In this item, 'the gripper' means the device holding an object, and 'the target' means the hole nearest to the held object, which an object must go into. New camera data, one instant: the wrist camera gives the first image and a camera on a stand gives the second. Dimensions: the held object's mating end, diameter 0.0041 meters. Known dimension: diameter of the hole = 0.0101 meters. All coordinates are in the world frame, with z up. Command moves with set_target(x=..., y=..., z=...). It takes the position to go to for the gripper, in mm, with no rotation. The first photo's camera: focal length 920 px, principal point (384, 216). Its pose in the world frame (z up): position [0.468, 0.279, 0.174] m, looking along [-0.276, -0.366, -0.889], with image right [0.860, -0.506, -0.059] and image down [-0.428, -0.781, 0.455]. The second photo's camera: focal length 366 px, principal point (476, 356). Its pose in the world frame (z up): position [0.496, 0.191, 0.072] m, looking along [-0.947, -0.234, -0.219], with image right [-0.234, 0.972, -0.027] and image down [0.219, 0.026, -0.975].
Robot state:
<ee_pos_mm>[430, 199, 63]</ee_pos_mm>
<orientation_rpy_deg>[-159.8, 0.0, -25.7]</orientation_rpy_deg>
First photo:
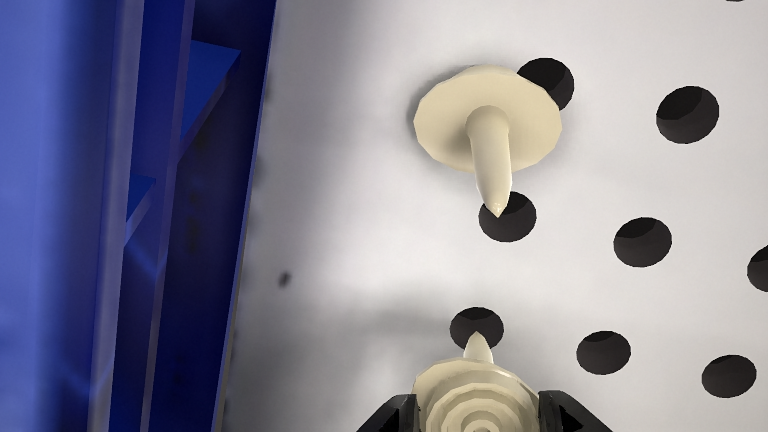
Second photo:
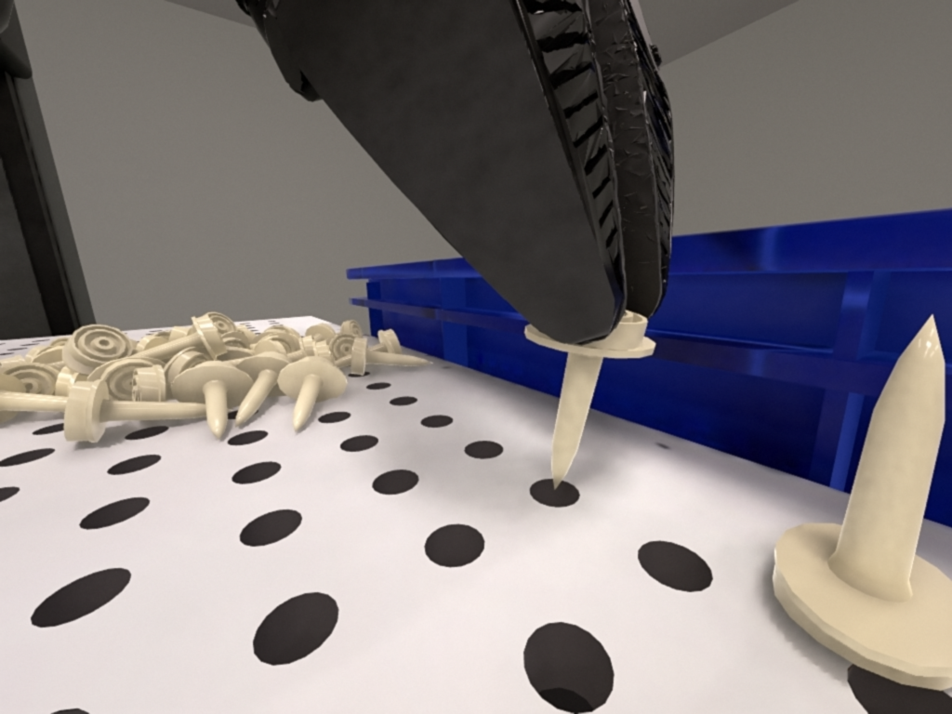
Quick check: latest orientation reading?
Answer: [-159.8, 0.0, -25.7]
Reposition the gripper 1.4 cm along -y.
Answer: set_target(x=430, y=185, z=63)
